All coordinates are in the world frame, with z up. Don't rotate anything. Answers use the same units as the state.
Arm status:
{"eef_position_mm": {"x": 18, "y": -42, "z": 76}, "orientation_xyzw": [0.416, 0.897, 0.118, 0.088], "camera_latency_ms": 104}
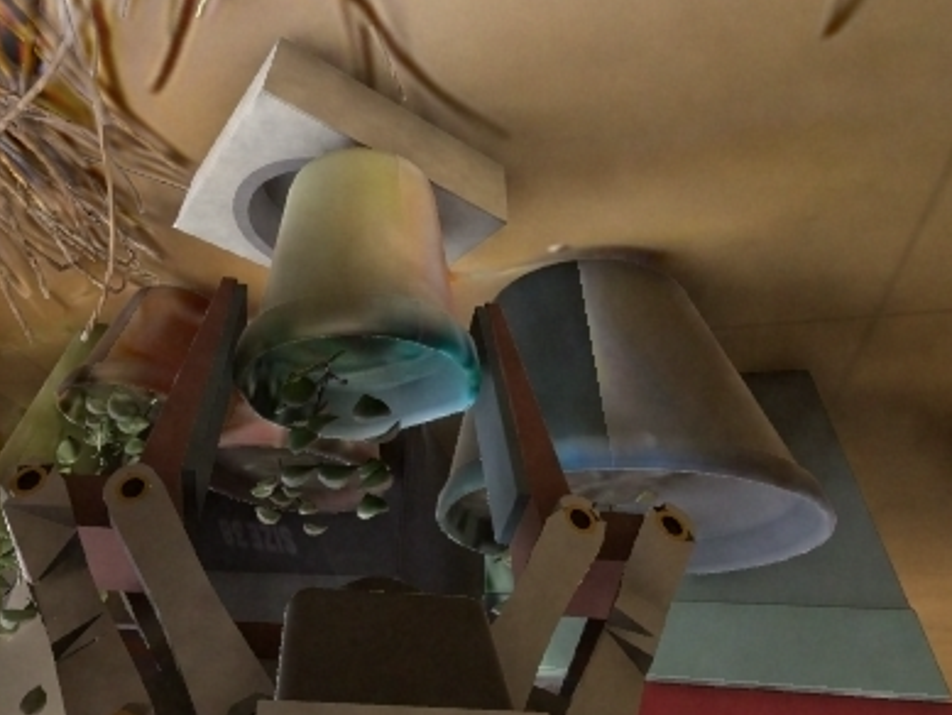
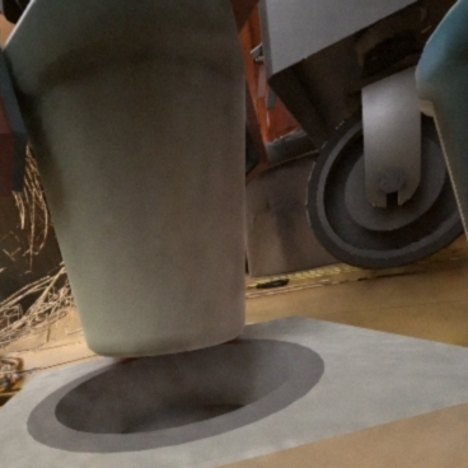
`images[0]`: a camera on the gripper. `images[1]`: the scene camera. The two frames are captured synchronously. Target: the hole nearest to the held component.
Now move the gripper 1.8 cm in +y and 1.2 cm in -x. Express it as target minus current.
{"x": -12, "y": 18, "z": 0}

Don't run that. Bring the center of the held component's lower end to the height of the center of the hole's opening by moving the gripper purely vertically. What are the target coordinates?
{"x": 18, "y": -42, "z": 72}
